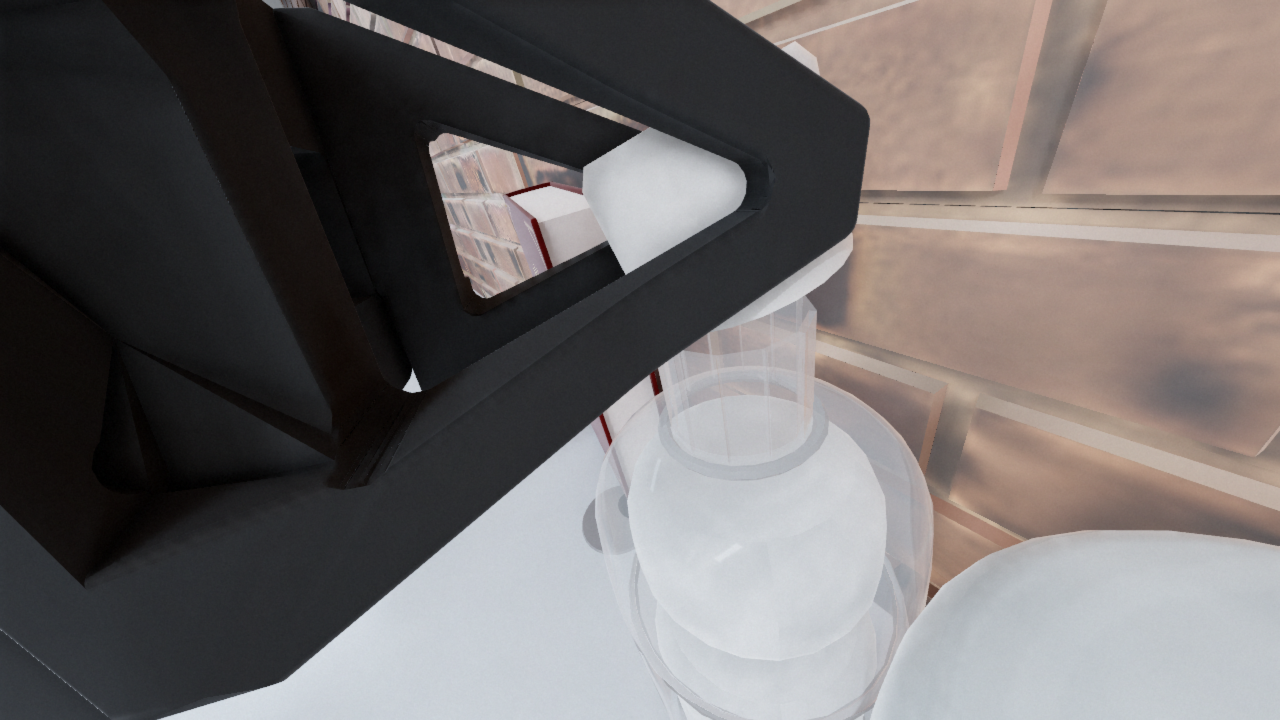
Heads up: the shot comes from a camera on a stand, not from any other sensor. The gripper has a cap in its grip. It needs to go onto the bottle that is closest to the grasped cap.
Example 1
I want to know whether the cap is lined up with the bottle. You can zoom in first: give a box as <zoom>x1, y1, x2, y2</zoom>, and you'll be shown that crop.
<zoom>560, 50, 940, 430</zoom>
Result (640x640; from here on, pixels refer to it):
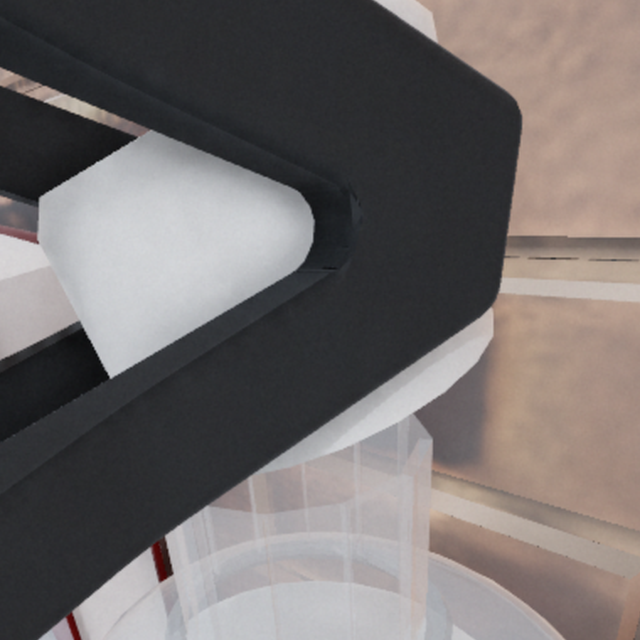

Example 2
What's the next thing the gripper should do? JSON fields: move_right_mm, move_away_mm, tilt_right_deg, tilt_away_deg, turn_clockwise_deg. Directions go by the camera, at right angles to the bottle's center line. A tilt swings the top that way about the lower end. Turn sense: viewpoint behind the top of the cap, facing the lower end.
{"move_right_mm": -3.0, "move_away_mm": 0.6, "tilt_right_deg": 15, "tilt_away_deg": 1, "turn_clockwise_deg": 0}
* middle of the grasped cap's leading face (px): (303, 380)
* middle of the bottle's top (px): (282, 445)
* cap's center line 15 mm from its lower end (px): (253, 251)
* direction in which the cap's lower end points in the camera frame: [0.46, 0.77, 0.45]
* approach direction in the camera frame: [0.21, 0.83, 0.52]
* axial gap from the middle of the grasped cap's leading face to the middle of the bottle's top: 8.1 mm
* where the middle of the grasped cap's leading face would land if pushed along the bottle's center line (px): (308, 445)
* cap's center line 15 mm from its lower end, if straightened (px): (292, 237)
